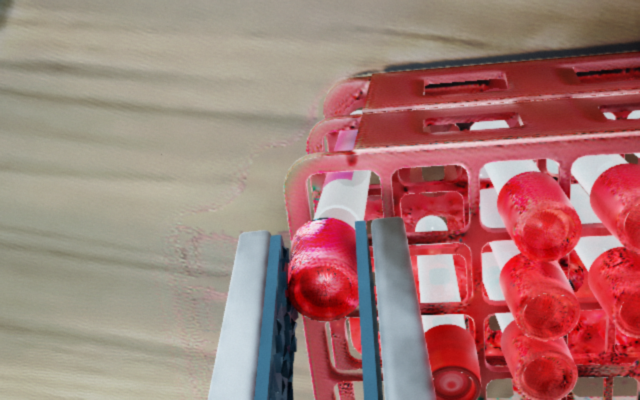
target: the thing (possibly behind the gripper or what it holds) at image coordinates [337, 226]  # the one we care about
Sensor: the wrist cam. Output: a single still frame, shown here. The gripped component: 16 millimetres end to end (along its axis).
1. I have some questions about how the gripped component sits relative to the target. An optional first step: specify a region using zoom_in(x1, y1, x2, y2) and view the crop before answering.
zoom_in(160, 110, 380, 330)
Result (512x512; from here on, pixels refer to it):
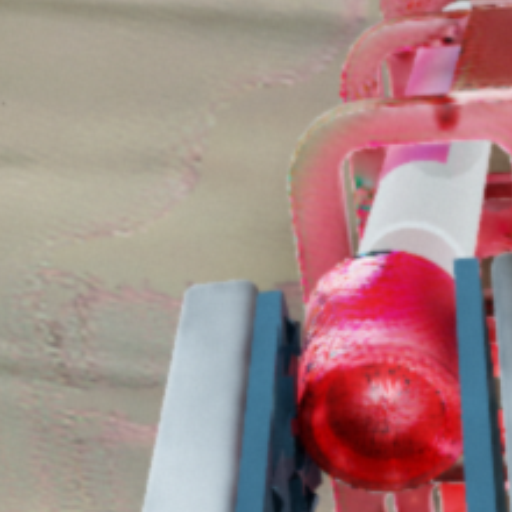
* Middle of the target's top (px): (412, 271)
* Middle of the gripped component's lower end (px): (388, 322)
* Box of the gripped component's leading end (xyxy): [305, 248, 471, 393]
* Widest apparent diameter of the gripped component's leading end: 166 px
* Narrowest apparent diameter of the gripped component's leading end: 145 px
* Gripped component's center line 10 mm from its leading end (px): (385, 382)

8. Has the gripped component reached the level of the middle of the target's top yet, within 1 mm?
No
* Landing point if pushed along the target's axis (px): (411, 232)
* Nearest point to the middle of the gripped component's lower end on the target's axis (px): (390, 365)

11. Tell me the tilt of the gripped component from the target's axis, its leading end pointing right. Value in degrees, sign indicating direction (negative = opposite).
-6

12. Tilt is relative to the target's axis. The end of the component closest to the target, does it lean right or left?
It leans left.

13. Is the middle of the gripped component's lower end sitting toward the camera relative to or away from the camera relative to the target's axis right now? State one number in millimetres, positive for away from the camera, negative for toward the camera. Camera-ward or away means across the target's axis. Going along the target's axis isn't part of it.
-4.1

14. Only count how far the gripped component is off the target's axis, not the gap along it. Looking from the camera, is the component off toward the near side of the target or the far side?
Near side
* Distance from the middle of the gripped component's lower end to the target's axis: 4.3 mm
